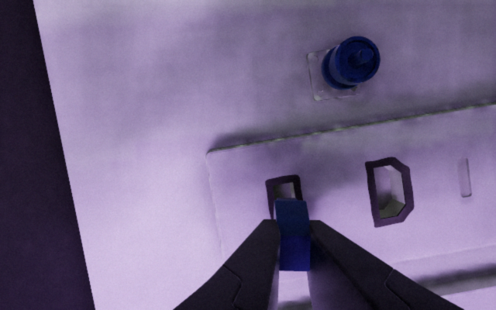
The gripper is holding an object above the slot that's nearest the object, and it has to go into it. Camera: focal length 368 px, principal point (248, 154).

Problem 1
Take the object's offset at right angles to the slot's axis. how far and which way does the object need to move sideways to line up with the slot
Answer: 1.2 mm right
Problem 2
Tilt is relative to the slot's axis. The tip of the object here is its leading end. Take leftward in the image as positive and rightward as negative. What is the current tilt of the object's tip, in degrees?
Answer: -3°
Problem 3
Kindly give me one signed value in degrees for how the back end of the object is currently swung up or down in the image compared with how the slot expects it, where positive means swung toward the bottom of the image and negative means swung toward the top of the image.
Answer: +2°
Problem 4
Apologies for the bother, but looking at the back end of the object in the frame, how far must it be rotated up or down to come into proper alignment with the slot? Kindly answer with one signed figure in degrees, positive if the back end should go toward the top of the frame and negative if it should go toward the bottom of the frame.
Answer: +2°
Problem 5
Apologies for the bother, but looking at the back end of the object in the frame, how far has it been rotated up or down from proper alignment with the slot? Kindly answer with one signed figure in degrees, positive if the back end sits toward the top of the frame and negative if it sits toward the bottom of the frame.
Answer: -2°
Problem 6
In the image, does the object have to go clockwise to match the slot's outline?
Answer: No.
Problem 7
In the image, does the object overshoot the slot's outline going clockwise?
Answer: Yes.
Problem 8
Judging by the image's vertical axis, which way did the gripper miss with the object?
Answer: Down
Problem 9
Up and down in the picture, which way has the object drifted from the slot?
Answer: Down
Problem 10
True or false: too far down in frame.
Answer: True
